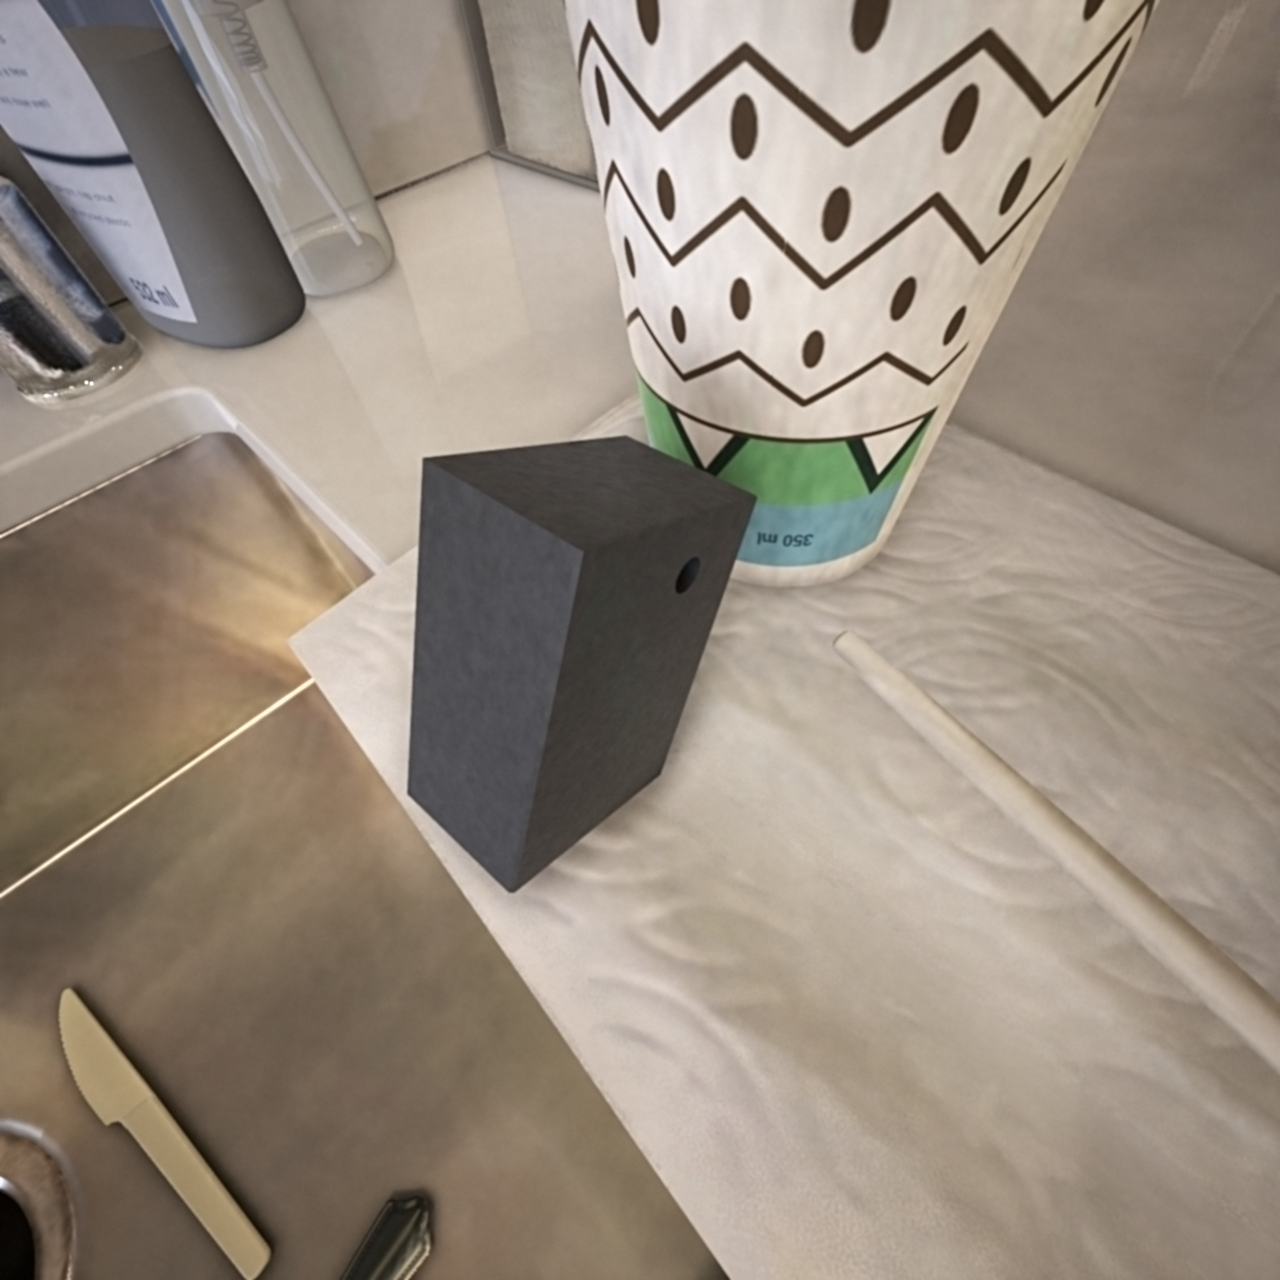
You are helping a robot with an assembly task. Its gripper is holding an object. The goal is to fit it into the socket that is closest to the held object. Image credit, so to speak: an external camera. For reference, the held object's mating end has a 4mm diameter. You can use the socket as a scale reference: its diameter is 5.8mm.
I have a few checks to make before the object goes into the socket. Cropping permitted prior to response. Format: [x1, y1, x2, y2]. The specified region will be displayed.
[540, 490, 1030, 980]
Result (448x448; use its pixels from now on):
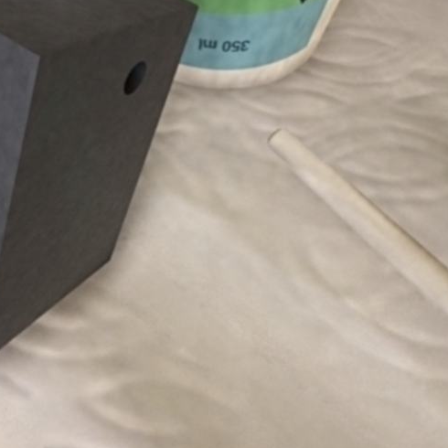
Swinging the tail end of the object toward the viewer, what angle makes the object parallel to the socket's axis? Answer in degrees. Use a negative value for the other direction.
-2
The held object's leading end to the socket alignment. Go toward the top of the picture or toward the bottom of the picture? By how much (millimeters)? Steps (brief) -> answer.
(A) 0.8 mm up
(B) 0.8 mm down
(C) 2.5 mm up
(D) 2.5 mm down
Leading end at (273, 134), socket at (135, 78)
Gap along the axis ≈ 22.7 mm
Pushed straight in, it lands at (141, 63)
Its miss has a component of 16.0 px toward the top of the picture
Scale that way ≈ 6.51 px/mm
Offset = 16.0 / 6.51 = 2.5 mm
So: D
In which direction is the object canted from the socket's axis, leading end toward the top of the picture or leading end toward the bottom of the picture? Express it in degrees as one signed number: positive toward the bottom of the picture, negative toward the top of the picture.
-14
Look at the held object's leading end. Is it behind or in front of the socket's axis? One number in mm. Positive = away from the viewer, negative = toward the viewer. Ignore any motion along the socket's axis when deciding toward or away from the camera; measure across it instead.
-0.5
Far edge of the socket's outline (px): (141, 81)
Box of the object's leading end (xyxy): [264, 125, 283, 144]
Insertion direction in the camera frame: [-0.77, -0.49, 0.42]
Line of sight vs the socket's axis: 66°
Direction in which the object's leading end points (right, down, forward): [-0.62, -0.68, 0.40]
